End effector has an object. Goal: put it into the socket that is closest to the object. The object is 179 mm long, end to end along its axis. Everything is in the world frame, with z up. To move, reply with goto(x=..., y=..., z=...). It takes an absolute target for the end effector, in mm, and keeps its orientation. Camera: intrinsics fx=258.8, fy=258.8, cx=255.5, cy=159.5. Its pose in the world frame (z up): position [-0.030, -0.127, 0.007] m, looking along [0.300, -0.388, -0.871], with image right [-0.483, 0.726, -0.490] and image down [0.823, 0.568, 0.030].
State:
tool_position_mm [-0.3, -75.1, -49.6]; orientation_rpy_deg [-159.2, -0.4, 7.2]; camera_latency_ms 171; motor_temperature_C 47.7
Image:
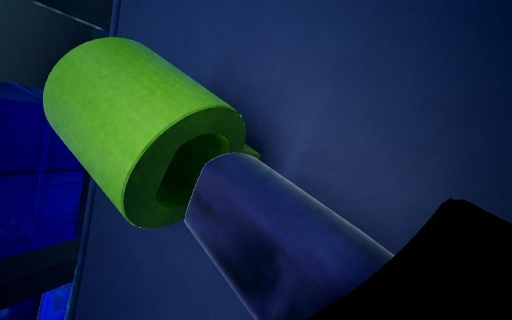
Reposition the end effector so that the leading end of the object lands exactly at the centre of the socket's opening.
goto(x=0.3, y=-89.2, z=-47.3)
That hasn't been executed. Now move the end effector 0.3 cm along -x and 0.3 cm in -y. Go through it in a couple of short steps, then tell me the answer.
Now at [-0.3, -75.1, -49.6]
Move by [-3.0, -3.0, 0.0]
x: -0.3 - 3.0 = -3.3
y: -75.1 - 3.0 = -78.1
z: -49.6 + 0.0 = -49.6
So: goto(x=-3.3, y=-78.1, z=-49.6)
